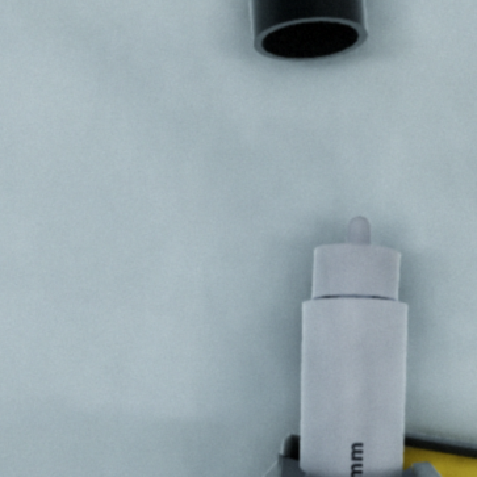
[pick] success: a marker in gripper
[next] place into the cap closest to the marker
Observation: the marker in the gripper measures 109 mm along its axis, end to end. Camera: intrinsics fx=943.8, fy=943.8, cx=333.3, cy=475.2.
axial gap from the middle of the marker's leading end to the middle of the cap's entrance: 2.49 cm
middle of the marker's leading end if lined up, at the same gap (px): (326,216)
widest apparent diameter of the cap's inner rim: 97 px
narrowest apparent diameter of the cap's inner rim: 36 px
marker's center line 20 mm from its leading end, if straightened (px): (370,351)
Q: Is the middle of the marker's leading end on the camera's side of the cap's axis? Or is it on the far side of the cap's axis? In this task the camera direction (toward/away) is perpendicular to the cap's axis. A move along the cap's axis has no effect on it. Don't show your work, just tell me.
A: far side
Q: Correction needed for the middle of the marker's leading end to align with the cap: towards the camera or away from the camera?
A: towards
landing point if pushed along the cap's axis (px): (344,41)
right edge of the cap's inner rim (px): (359,35)
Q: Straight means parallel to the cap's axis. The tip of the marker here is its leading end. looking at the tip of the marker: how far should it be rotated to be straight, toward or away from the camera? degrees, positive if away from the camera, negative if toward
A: -2°
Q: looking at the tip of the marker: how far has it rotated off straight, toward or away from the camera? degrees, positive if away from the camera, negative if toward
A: +2°
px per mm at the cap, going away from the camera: 2.6
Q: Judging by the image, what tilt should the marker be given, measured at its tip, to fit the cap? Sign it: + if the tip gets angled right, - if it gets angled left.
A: -6°
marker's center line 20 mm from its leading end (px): (356,351)
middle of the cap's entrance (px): (310,40)
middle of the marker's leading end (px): (359,215)
